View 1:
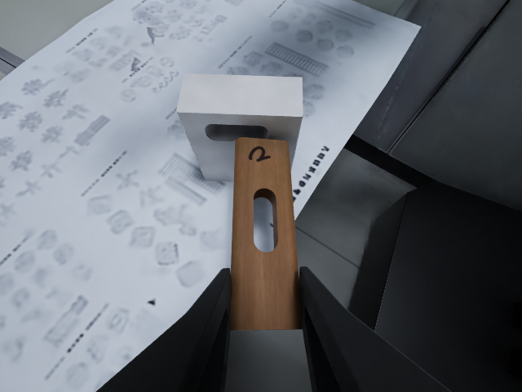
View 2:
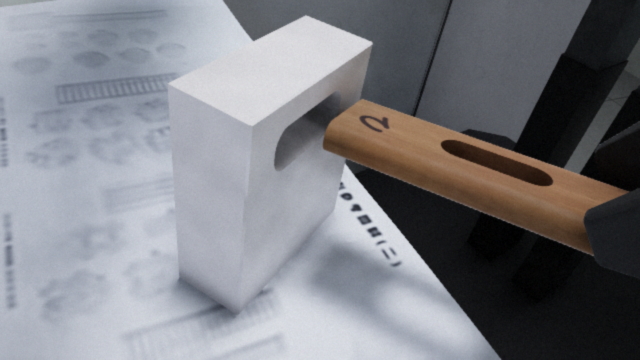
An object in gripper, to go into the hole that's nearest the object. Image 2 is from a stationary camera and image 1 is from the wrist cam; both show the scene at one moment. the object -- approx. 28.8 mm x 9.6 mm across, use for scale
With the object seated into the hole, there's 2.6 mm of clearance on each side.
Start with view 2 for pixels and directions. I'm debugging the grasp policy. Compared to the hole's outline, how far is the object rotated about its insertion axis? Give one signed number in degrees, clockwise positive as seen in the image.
8°

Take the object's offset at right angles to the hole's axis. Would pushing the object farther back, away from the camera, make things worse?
Yes

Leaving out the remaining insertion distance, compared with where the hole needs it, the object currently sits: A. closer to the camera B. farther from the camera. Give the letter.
B

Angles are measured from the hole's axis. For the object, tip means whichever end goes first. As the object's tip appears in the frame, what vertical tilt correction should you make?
Tip tilted up

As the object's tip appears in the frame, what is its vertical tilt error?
Tip tilted down

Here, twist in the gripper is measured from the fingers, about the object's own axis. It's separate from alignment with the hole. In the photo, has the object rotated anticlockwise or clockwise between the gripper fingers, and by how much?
It has rotated 9° clockwise between the fingers.

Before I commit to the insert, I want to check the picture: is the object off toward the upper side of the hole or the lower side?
It's off toward the upper side in the picture.

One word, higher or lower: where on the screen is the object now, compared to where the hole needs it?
higher

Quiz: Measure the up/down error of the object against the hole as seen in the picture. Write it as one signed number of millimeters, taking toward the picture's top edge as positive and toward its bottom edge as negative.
+6.0 mm
